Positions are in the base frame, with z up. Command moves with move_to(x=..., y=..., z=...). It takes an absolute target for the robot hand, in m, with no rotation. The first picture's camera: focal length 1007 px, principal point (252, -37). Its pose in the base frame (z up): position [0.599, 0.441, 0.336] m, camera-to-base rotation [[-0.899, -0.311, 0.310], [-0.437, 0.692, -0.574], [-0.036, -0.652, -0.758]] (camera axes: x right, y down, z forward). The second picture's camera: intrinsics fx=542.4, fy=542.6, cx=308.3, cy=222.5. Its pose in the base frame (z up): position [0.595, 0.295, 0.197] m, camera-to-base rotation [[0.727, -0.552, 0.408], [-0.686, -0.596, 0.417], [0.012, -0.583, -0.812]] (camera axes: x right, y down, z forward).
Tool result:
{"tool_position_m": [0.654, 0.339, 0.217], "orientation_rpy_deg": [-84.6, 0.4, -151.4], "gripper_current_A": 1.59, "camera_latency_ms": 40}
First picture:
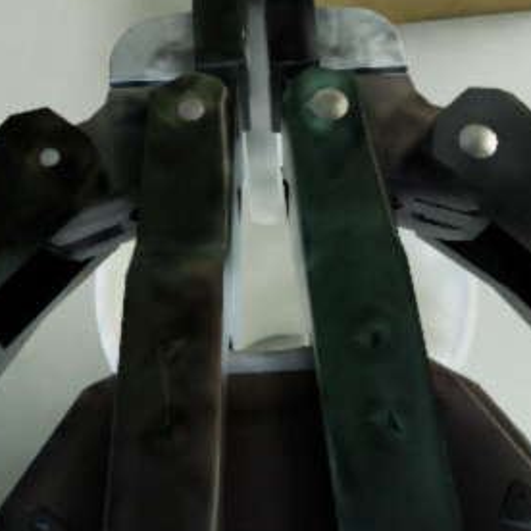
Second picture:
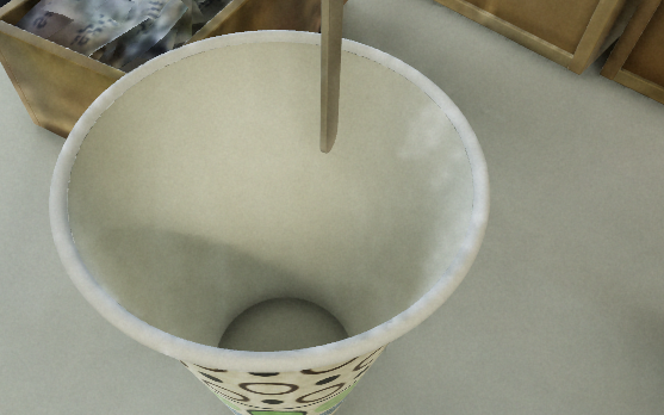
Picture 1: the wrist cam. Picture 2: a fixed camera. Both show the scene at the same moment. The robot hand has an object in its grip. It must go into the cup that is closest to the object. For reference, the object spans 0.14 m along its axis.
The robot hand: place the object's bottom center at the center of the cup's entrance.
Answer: move_to(x=0.646, y=0.346, z=0.214)
